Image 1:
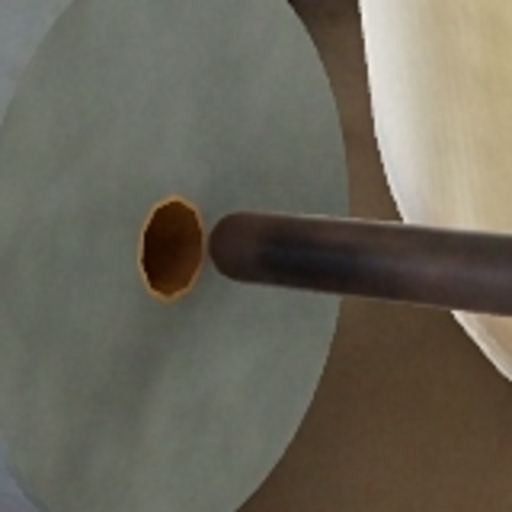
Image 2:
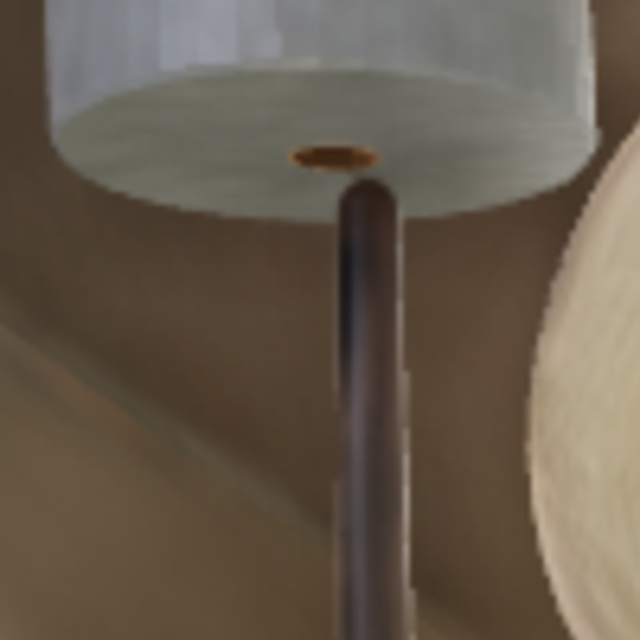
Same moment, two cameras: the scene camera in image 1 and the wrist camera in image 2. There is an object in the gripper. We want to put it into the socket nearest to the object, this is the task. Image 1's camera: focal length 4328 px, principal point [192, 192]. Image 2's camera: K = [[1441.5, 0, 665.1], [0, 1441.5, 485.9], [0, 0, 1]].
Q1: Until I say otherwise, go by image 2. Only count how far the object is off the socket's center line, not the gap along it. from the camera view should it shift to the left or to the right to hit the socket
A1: to the left
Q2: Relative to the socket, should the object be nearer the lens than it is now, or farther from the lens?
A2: Nearer
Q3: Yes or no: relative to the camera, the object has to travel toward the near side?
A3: Yes
